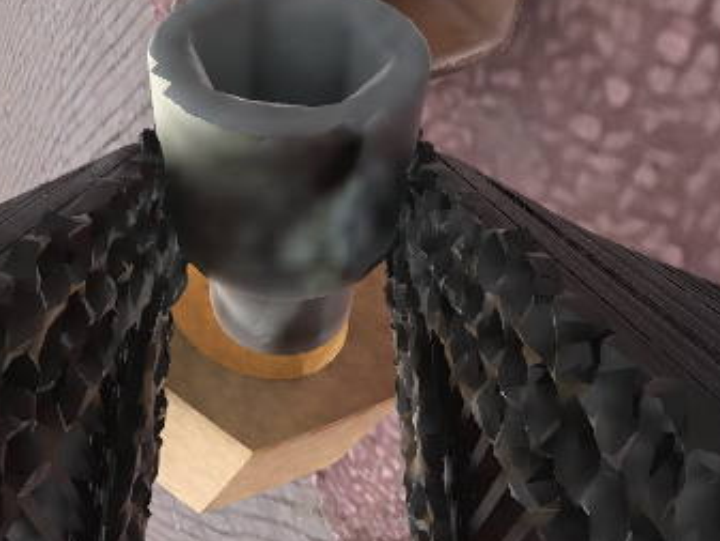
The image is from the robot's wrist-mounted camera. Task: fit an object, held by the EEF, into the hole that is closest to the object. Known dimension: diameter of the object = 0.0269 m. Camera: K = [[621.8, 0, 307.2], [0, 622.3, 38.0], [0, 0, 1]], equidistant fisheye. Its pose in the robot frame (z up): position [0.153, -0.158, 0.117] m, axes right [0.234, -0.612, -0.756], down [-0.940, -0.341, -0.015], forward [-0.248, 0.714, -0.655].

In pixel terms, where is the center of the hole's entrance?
[258, 295]
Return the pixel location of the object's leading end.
[281, 298]
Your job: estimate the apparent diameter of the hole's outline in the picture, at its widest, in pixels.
196 px
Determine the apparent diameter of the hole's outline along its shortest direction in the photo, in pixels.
141 px
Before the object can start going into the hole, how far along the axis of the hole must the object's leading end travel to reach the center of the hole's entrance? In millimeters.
11.0 mm
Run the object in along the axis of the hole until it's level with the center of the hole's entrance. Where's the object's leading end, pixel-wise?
[256, 340]
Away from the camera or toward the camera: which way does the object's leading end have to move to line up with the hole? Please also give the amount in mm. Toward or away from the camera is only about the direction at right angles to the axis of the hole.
Away, 8.4 mm
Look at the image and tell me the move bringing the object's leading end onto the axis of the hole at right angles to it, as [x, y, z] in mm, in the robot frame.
[1.8, 7.2, -5.1]
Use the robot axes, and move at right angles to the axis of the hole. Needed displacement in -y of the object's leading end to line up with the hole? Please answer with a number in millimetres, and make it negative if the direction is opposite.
-7.2
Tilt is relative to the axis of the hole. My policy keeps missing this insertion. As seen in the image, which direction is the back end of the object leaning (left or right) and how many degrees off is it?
Left, 15.8 degrees
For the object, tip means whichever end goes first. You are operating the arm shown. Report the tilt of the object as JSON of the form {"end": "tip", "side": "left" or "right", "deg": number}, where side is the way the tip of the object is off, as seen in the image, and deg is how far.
{"end": "tip", "side": "right", "deg": 15.8}
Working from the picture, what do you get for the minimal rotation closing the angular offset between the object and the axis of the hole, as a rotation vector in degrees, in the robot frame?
[5, 19, -6]
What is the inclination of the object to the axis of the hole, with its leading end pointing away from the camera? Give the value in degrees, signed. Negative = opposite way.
+12.4
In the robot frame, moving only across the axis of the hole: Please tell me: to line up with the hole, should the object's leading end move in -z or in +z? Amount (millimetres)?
-z, 5.1 mm
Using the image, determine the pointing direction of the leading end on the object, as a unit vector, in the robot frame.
[-0.94, 0.12, -0.33]
